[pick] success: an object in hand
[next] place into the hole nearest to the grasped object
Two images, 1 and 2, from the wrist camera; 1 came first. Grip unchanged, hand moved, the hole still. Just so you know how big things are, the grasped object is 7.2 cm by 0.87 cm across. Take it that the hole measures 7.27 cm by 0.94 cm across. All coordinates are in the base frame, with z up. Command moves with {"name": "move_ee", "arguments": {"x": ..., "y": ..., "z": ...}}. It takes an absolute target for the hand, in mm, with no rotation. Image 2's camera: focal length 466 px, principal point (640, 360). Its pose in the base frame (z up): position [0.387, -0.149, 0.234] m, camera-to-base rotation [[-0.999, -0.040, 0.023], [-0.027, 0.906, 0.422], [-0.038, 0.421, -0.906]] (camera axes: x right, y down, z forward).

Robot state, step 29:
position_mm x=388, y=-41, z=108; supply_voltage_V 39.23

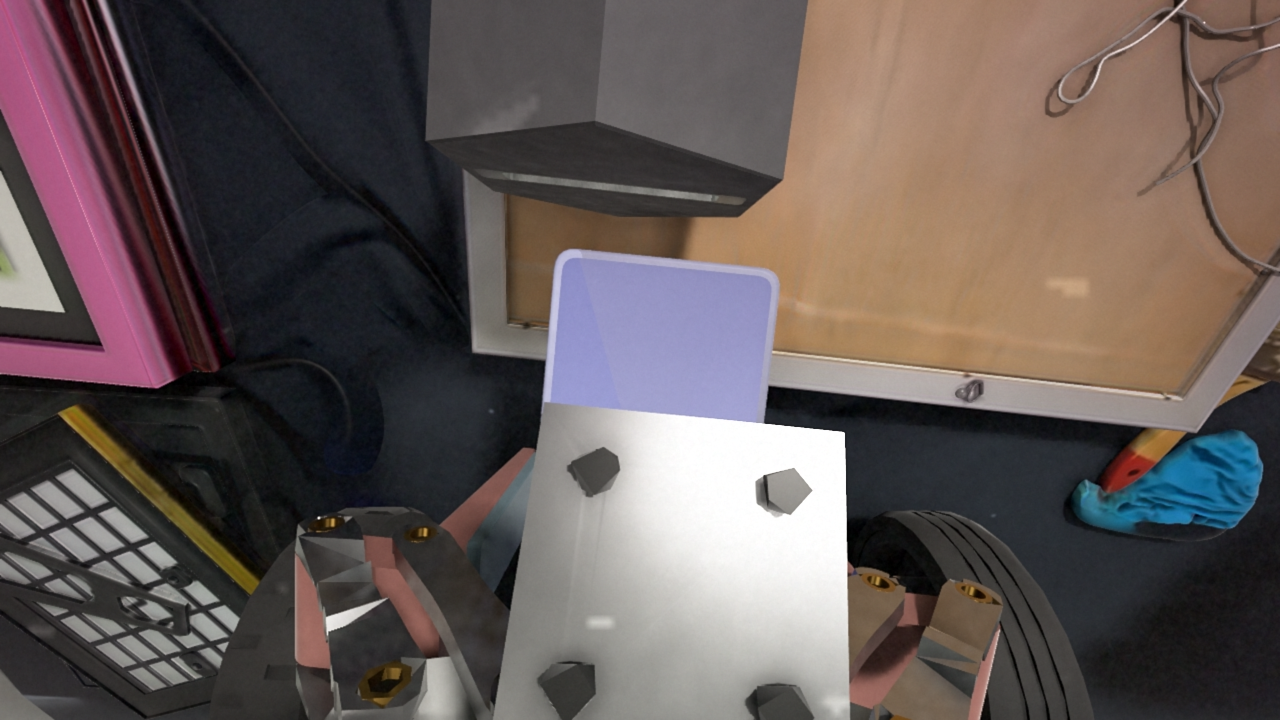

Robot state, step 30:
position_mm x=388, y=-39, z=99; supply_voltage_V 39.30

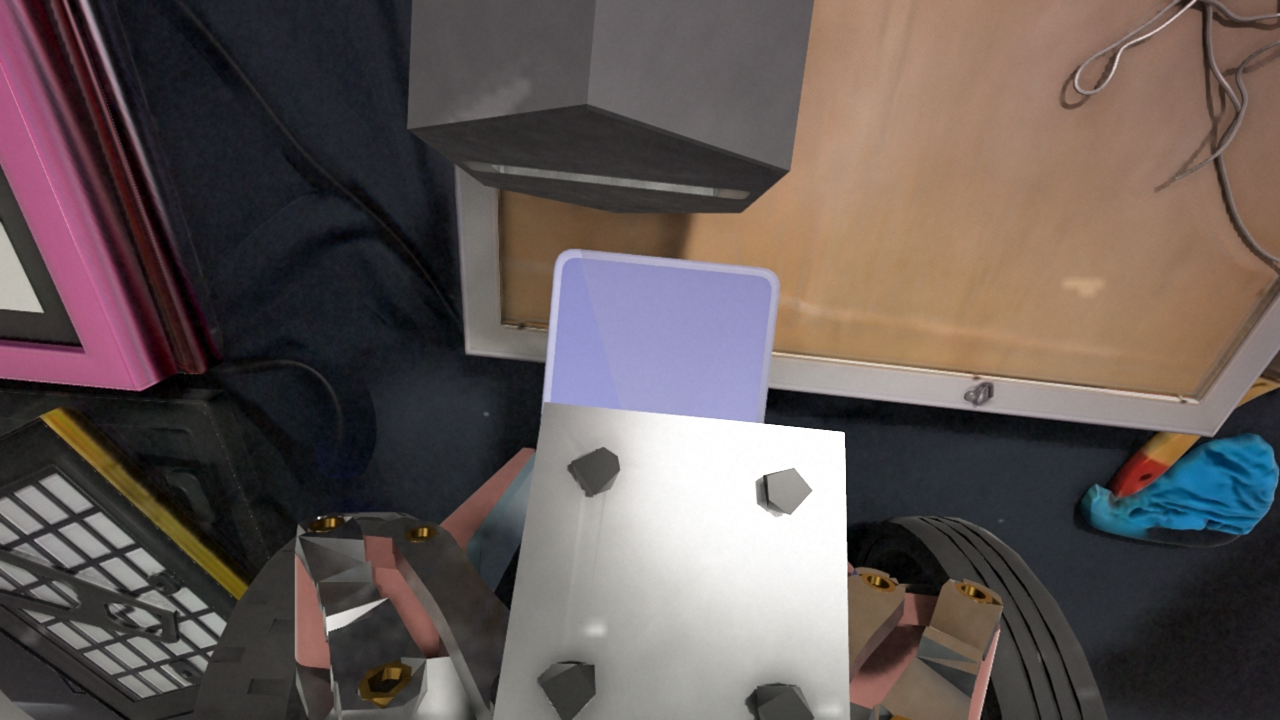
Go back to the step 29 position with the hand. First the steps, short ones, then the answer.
Now at x=388, y=-39, z=99
Move by x=0, y=-2, z=9
x: 388 + 0 = 388
y: -39 - 2 = -41
z: 99 + 9 = 108
Answer: {"name": "move_ee", "arguments": {"x": 388, "y": -41, "z": 108}}
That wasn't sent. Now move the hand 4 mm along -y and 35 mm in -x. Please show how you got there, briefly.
Now at x=388, y=-39, z=99
Move by x=-35, y=-4, z=0
x: 388 - 35 = 353
y: -39 - 4 = -43
z: 99 + 0 = 99
Answer: {"name": "move_ee", "arguments": {"x": 353, "y": -43, "z": 99}}
